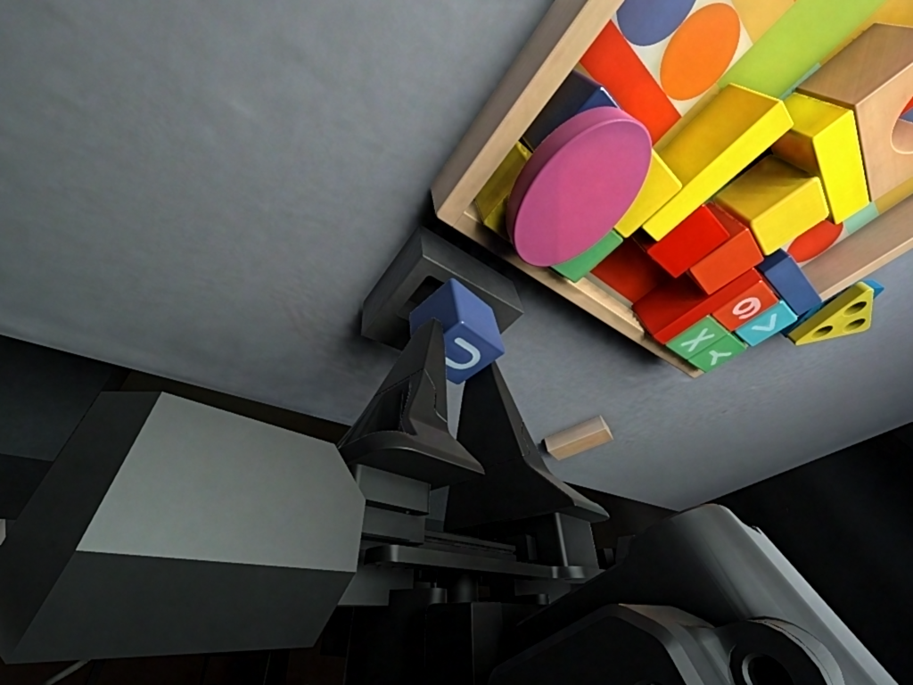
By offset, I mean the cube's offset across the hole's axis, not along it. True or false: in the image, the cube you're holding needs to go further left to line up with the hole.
True

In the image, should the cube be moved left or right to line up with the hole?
Left

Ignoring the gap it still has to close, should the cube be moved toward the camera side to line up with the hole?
No

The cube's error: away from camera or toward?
Toward the camera.

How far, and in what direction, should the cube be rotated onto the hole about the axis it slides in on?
9 degrees counterclockwise

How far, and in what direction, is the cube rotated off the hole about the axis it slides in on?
9 degrees clockwise
